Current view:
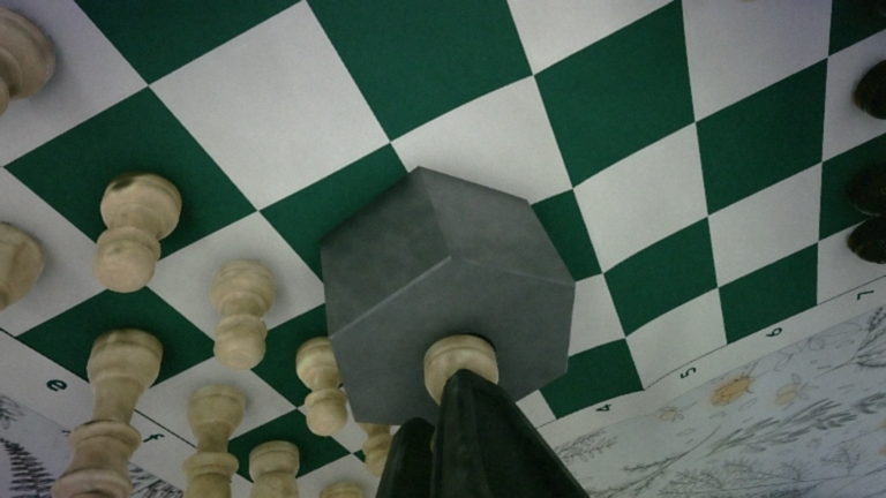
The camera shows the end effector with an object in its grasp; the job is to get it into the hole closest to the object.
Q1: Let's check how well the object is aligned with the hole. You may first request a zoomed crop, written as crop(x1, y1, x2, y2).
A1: crop(370, 280, 530, 440)
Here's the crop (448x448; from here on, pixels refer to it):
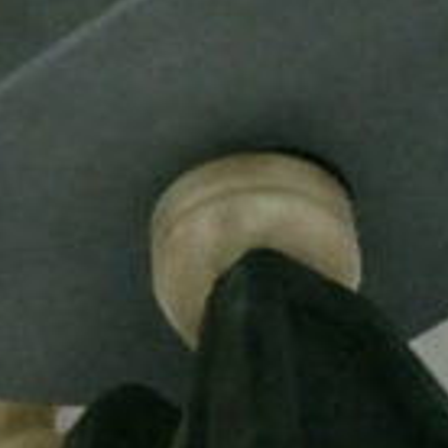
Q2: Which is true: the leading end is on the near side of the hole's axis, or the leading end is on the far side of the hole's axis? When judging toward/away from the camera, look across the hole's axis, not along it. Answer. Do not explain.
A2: Near side
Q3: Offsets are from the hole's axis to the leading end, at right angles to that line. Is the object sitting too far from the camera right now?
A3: No
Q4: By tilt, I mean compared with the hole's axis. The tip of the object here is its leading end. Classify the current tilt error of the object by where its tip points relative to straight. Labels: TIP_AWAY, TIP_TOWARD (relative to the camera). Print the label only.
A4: TIP_AWAY
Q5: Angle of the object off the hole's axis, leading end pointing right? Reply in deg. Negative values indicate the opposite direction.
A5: 8
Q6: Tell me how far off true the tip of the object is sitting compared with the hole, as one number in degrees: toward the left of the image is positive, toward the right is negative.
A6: -8°
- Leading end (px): (251,222)
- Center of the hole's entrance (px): (252,218)
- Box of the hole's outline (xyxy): [151, 148, 351, 284]
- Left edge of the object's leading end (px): (154,242)
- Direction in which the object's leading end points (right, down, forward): [-0.05, -0.57, 0.82]
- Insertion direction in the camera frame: [-0.22, -0.63, 0.75]
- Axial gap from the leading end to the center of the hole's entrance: 2.2 mm
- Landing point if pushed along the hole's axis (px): (245,202)
